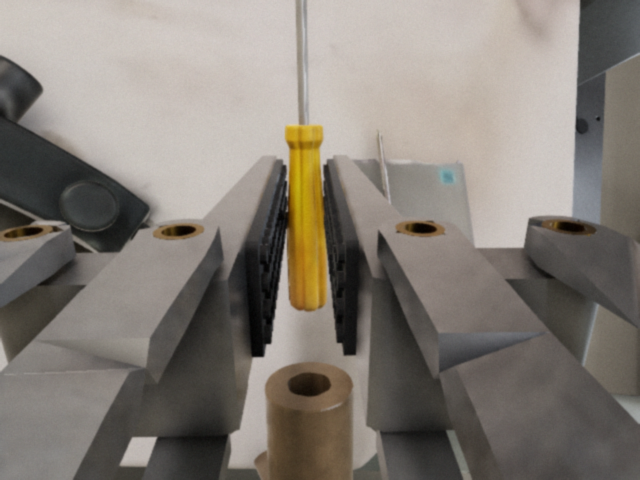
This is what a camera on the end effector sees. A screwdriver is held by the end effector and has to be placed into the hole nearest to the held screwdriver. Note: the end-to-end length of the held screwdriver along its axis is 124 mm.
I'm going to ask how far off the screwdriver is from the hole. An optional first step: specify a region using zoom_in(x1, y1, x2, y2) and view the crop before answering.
zoom_in(170, 90, 500, 420)
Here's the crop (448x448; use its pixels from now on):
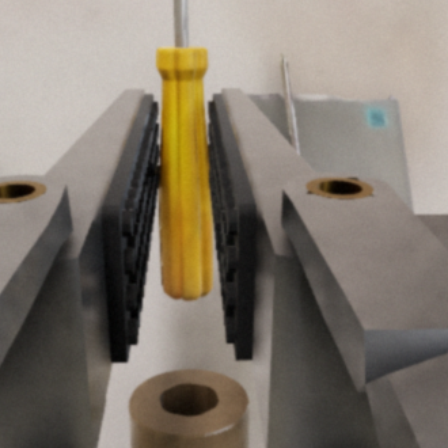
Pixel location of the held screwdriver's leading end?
(187, 292)
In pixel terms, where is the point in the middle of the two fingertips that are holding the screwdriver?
(183, 139)
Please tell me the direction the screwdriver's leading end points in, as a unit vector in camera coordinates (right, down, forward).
[0.01, 0.95, 0.32]
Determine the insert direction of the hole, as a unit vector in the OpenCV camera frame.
[0.01, 0.97, 0.24]
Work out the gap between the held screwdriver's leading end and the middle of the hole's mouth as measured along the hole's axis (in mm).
29 mm
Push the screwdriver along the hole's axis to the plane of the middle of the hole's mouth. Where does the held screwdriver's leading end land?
(189, 398)
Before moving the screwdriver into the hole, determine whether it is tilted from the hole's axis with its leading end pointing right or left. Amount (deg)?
0°
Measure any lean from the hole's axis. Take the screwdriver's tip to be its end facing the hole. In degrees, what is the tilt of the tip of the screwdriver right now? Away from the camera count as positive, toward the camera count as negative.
+5°
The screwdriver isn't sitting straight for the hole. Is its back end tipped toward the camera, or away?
Toward
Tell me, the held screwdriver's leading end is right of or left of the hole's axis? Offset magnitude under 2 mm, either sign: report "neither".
neither
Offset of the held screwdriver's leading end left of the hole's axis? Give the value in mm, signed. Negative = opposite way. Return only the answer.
0
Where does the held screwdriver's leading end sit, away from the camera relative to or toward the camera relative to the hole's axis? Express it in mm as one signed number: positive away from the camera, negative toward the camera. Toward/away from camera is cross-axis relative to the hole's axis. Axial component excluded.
0
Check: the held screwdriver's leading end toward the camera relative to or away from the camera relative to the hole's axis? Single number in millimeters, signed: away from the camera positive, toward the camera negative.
0
